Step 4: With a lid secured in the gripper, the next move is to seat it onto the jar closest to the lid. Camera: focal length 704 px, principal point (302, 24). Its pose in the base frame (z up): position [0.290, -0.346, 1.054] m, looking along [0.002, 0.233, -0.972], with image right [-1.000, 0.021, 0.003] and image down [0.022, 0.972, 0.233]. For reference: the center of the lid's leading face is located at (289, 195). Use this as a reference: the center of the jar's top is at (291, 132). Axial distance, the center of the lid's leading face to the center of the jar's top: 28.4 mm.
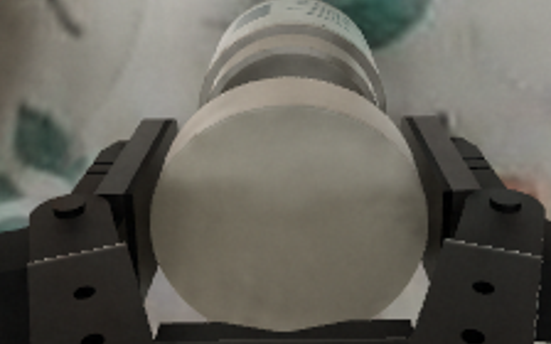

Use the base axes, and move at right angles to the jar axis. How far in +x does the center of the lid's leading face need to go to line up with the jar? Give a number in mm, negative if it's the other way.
0.0
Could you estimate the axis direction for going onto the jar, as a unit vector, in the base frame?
[0.00, 0.00, -1.00]
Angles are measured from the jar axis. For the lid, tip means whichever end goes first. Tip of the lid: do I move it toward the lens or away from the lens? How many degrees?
Away from the lens, 5°
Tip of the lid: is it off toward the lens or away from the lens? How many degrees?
Toward the lens, 5°
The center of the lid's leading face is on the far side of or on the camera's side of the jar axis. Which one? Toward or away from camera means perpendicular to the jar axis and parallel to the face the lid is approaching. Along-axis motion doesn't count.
far side
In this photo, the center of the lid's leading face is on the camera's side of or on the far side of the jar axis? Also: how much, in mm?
far side, 1.7 mm
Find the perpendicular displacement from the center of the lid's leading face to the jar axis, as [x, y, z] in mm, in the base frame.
[0.0, -1.7, 0.0]
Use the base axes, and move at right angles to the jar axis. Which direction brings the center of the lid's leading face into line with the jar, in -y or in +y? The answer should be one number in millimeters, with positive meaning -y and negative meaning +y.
1.7
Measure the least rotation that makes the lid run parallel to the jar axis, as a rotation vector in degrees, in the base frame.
[5, 0, 0]
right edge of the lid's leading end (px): (417, 198)
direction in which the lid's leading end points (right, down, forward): [-0.01, -0.31, 0.95]
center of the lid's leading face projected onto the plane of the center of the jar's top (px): (291, 139)
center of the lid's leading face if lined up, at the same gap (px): (289, 187)
